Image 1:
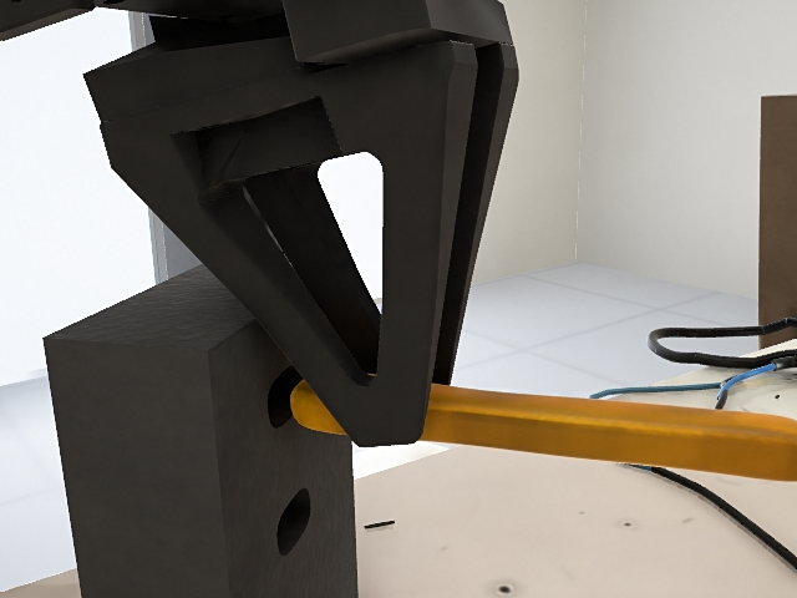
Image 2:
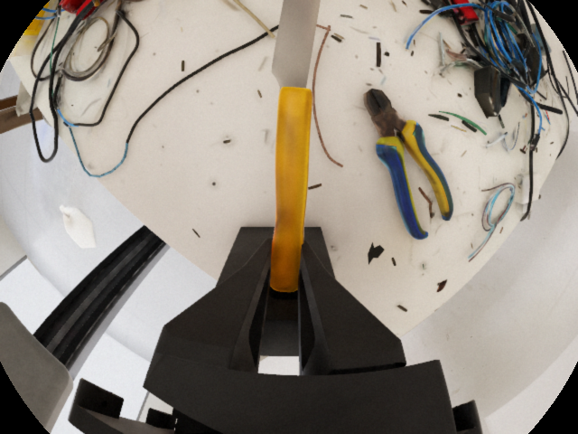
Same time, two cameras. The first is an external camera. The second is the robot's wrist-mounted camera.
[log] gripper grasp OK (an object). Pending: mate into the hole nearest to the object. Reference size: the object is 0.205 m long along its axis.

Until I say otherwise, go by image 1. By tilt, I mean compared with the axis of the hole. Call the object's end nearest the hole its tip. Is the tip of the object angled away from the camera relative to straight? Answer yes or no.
yes
